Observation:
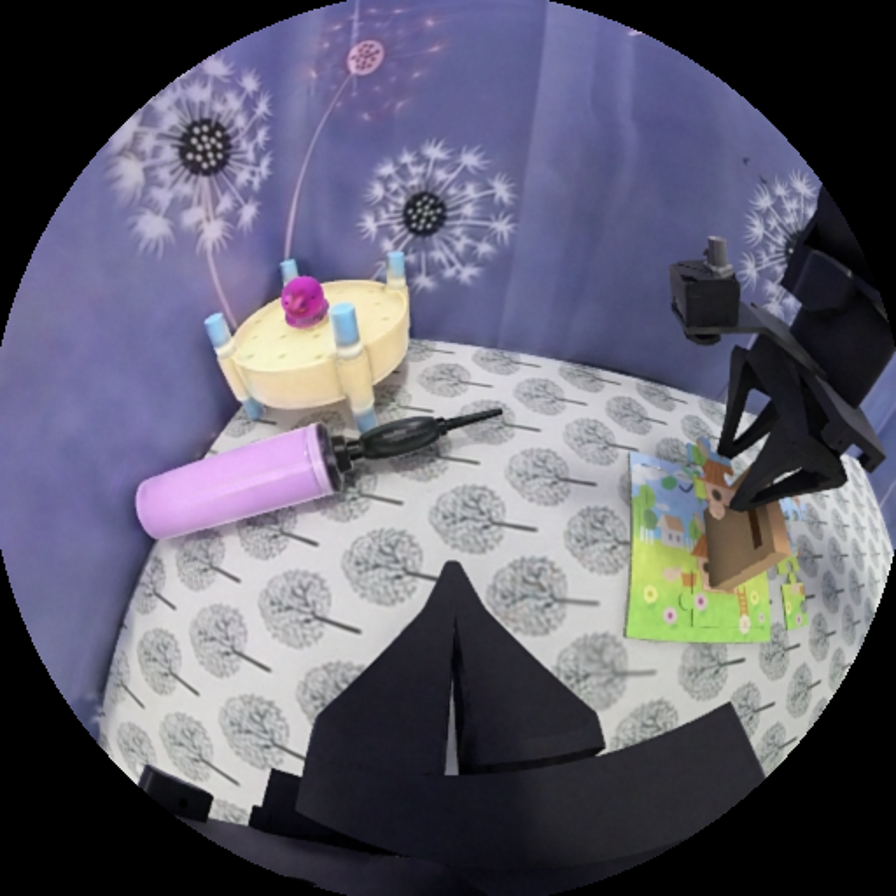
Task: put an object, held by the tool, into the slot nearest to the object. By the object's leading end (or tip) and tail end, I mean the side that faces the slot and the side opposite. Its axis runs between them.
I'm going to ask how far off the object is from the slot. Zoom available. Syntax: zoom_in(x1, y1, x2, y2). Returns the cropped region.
zoom_in(610, 390, 800, 580)
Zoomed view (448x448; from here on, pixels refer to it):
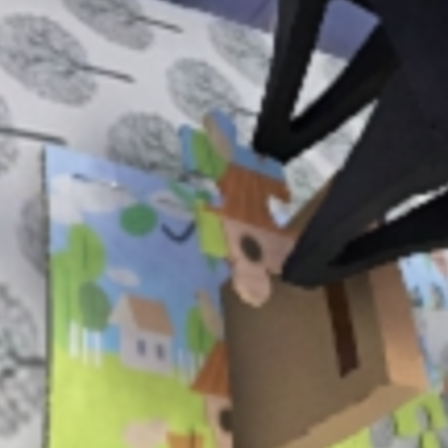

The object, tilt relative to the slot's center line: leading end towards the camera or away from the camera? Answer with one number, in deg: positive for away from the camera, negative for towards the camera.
0

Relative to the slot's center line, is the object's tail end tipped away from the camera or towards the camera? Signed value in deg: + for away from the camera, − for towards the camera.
0

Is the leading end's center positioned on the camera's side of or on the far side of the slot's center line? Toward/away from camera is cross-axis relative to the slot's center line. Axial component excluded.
Far side

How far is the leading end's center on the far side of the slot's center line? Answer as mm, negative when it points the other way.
17.6

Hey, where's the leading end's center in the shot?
(294, 218)

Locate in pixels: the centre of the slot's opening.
(335, 294)

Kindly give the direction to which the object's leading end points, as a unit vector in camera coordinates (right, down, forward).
[0.95, 0.26, -0.18]

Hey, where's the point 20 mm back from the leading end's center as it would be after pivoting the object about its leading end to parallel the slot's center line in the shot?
(247, 202)

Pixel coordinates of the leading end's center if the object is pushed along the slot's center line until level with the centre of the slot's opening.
(316, 226)
